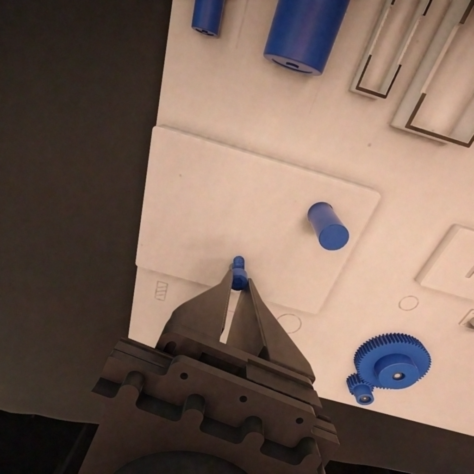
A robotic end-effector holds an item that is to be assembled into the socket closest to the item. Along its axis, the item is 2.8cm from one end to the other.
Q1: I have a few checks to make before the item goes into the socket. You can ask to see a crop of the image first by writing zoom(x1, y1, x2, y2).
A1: zoom(200, 220, 300, 320)
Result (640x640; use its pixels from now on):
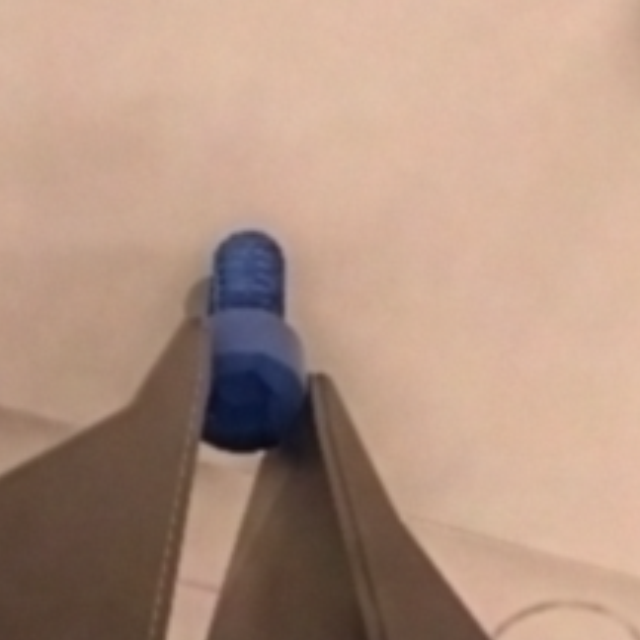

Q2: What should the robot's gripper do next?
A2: Swing the item's back end 2° left, pivoting on its leading end. Shift the item 2.3 mm left and 8.1 mm to the far side. Then slide it straight in.

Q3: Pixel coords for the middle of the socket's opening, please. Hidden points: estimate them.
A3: (223, 308)

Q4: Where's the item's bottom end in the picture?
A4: (249, 261)

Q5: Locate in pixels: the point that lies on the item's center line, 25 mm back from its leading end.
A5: (244, 385)

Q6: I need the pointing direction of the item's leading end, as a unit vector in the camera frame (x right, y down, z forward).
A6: [0.03, -0.42, 0.90]

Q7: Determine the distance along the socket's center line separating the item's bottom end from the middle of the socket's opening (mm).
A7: 2.1 mm

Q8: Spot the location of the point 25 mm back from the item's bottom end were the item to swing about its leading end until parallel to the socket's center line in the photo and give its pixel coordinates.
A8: (233, 387)

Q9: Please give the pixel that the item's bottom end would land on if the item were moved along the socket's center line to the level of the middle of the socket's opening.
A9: (250, 252)
